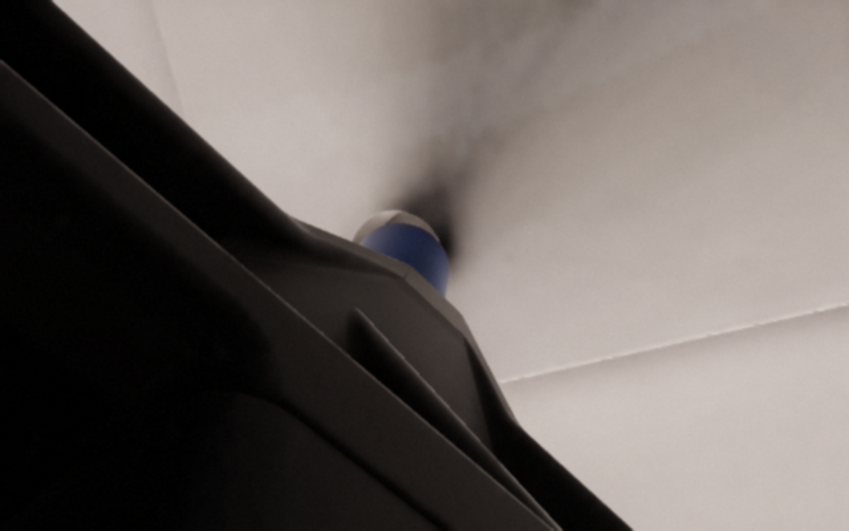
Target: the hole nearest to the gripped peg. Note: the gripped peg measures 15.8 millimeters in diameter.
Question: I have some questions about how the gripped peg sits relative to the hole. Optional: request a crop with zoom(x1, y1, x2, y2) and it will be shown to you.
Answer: zoom(270, 170, 520, 420)
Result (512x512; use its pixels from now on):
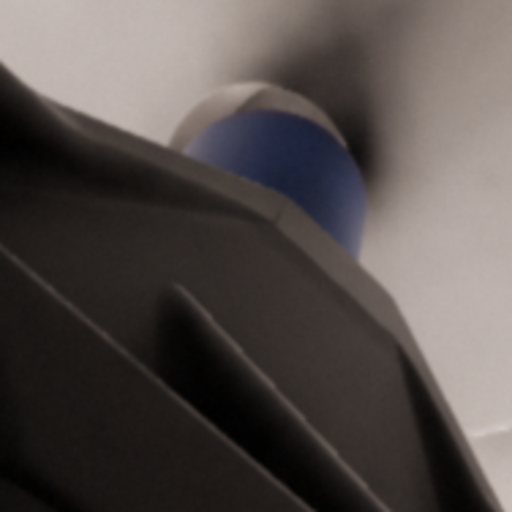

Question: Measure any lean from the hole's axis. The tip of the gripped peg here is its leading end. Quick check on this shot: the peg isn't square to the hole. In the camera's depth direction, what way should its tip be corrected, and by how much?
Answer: Toward the camera, 6.1°

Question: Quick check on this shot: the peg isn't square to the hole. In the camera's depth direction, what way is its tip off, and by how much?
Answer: Away from the camera, 6.1°

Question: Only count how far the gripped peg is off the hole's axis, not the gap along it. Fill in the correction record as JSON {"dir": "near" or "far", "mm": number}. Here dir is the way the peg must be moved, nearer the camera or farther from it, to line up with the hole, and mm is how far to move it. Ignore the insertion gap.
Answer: {"dir": "far", "mm": 2}

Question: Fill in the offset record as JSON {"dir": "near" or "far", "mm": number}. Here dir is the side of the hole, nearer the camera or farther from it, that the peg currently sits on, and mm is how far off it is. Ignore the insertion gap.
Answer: {"dir": "near", "mm": 2}

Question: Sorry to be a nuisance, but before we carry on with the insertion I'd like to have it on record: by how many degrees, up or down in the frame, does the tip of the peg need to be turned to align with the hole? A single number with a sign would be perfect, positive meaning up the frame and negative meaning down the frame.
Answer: -17.6°
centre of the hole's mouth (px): x=256, y=185
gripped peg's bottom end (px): x=268, y=201
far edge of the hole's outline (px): x=165, y=214
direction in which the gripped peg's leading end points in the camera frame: [0.08, -0.36, 0.93]
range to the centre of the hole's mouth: 14.7 cm
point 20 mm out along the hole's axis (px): x=168, y=212
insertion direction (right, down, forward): [0.28, -0.10, 0.95]
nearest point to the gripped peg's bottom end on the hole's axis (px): x=235, y=191
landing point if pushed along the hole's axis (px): x=288, y=195
